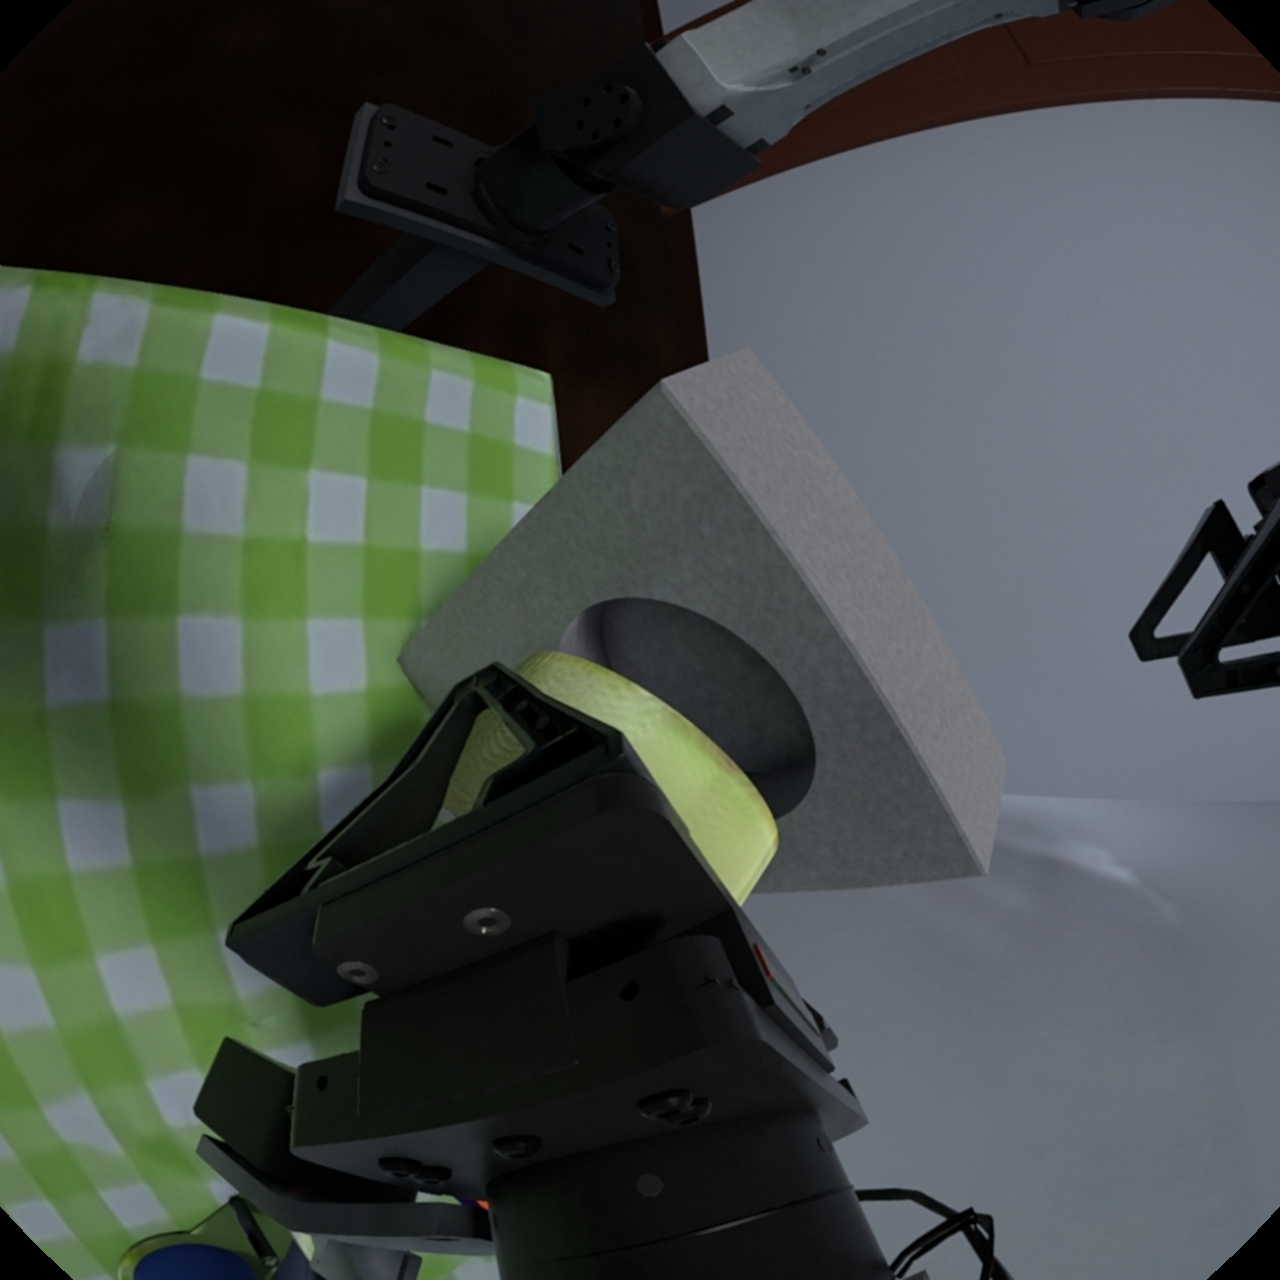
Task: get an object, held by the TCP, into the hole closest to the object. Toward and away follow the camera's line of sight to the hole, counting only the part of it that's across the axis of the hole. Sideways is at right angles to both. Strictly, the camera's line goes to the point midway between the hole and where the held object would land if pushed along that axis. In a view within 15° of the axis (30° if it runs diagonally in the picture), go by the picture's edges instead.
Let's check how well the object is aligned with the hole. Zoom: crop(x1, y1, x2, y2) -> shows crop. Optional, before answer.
crop(380, 460, 970, 1050)
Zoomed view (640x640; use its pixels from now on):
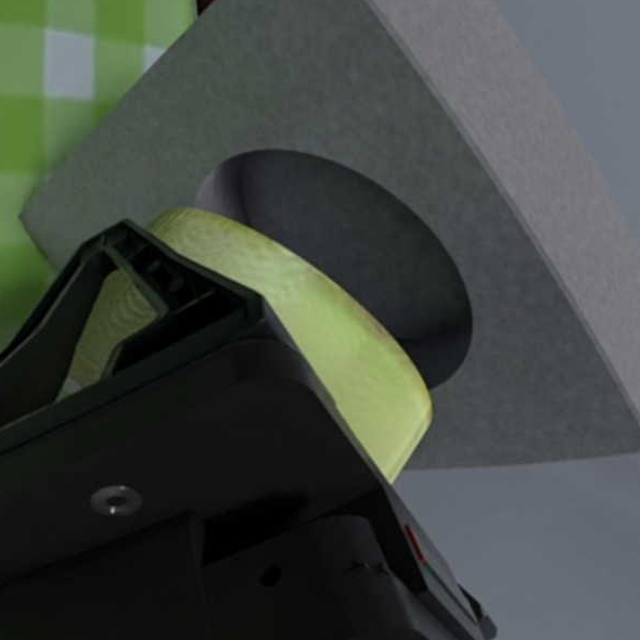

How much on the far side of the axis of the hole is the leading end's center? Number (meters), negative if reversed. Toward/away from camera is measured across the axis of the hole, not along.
-0.0048

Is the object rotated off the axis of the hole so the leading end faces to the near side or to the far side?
Near side
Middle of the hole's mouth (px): [321, 288]
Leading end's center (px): [281, 333]
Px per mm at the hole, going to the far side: 2.2

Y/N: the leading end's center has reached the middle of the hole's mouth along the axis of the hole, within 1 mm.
No
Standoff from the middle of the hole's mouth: 0.0220 m
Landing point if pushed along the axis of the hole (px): [325, 277]
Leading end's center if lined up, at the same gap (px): [278, 343]
